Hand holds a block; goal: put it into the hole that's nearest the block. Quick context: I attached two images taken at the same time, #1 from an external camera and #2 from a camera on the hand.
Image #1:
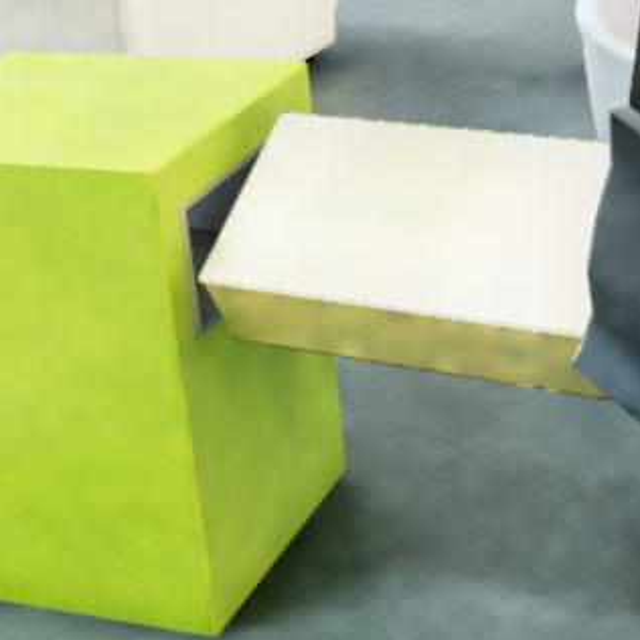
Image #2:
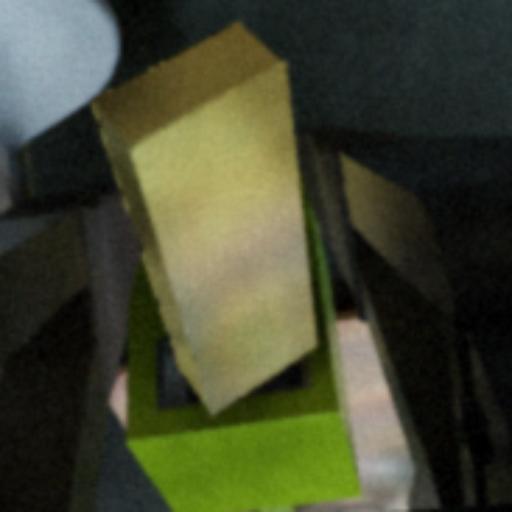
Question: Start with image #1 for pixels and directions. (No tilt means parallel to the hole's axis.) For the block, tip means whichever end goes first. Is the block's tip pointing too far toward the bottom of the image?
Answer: No
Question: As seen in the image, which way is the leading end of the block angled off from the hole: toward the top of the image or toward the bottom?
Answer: top
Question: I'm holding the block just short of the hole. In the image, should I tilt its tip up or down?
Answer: Down
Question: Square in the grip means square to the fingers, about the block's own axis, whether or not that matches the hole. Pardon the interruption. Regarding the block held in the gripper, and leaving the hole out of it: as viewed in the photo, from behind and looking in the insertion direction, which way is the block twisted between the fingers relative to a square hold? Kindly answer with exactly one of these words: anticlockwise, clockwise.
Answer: anticlockwise
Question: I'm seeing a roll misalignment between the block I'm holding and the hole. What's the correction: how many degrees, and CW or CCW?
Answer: 30.1° CW
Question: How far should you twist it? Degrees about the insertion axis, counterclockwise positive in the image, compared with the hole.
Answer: -30.1
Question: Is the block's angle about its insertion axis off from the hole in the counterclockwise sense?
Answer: Yes.
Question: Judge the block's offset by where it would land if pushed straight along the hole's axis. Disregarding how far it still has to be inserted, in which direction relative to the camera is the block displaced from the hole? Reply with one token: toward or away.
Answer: toward
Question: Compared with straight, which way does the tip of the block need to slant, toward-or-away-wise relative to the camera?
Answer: Toward the camera
